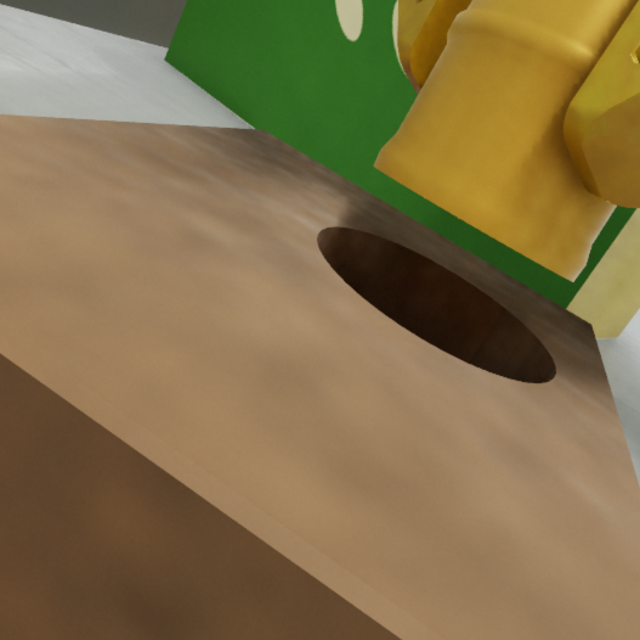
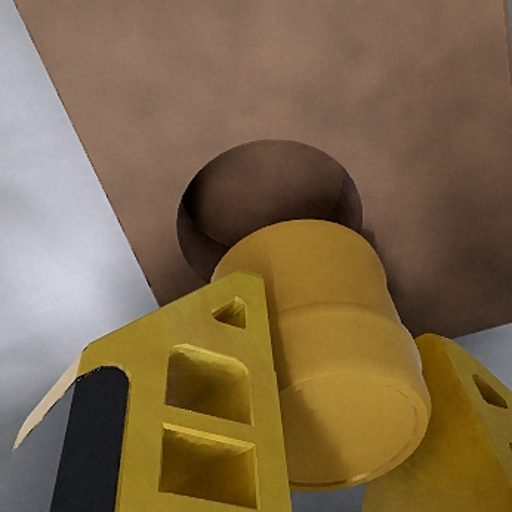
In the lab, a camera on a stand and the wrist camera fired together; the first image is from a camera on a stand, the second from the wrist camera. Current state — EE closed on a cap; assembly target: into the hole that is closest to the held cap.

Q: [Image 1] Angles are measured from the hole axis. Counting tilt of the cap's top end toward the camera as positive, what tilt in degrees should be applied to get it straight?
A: 7°

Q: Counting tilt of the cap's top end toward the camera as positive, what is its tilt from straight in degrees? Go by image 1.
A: -7°

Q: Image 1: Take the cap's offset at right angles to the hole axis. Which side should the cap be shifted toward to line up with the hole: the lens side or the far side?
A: the lens side
